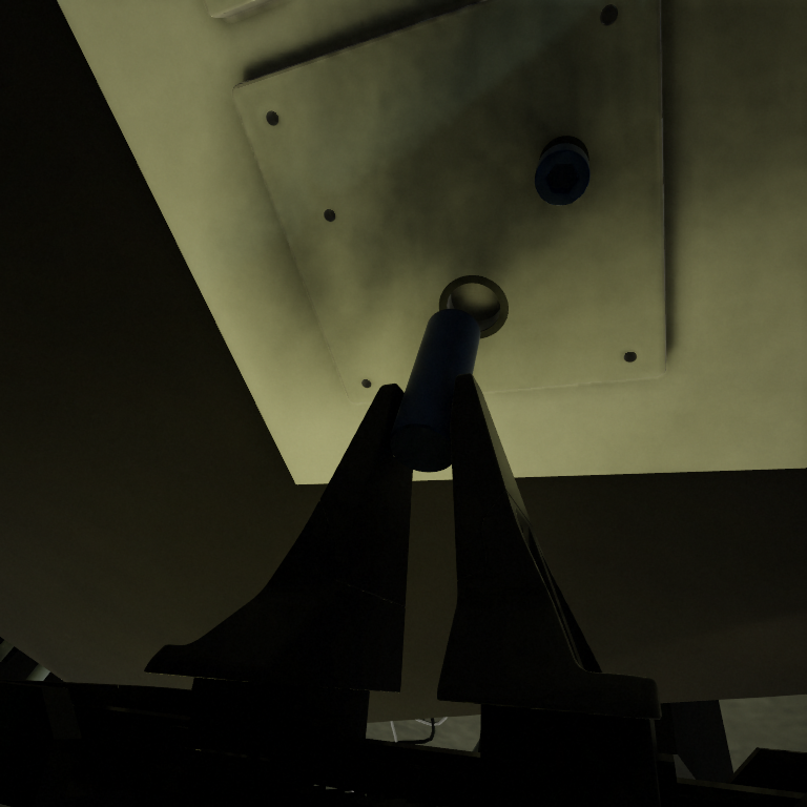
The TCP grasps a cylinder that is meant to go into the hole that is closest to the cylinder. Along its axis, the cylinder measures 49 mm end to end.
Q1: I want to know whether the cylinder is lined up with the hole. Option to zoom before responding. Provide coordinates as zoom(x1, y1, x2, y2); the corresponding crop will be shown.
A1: zoom(350, 210, 640, 500)
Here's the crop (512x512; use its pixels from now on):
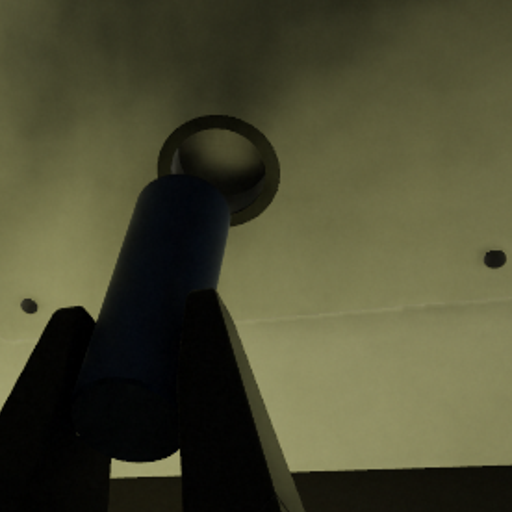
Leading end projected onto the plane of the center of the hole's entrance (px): [198, 171]
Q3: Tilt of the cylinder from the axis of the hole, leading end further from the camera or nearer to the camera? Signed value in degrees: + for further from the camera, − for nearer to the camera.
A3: -5.5
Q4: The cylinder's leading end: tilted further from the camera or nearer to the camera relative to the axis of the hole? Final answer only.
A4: Nearer
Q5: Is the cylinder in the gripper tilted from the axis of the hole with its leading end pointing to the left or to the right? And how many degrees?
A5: Left, 2.8°
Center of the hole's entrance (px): [217, 173]
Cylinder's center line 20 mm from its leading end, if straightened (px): [160, 275]
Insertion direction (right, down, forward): [0.24, -0.58, 0.78]
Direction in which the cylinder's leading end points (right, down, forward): [0.22, -0.66, 0.72]
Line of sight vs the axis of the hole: 26.9°
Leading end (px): [183, 213]
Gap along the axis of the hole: 16 mm
